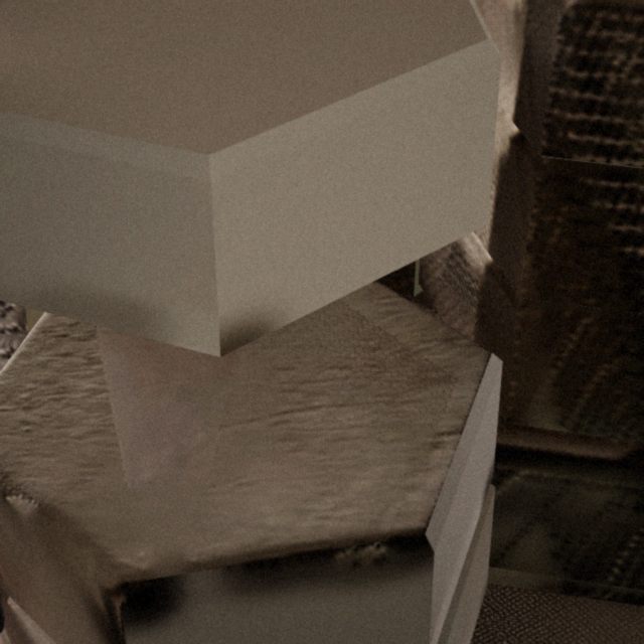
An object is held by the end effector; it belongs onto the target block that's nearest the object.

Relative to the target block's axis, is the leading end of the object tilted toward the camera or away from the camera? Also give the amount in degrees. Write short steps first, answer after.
If it were straight, the object would be seen about 58° from end-on
It's seen about 57° from end-on
Its tail end leans 58 - 57 = 1° toward the camera, so its leading end points away from the camera
So: 1° away
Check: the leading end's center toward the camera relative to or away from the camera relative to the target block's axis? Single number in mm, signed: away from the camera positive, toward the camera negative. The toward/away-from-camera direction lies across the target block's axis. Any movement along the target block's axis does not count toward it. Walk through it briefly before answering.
Leading end at [189, 162], target block at [231, 390]
Gap along the axis ≈ 102.1 mm
Pushed straight on, it lands at [204, 376]
Its miss has a component of 15.7 px away from the camera
Scale that way ≈ 1.59 px/mm
Offset = 15.7 / 1.59 = 9.9 mm
So: 9.9
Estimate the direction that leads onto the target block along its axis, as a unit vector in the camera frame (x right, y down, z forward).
[0.01, 0.79, 0.61]
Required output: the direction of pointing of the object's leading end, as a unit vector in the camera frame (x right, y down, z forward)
[0.00, 0.78, 0.63]
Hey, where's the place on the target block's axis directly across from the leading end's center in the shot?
[220, 175]
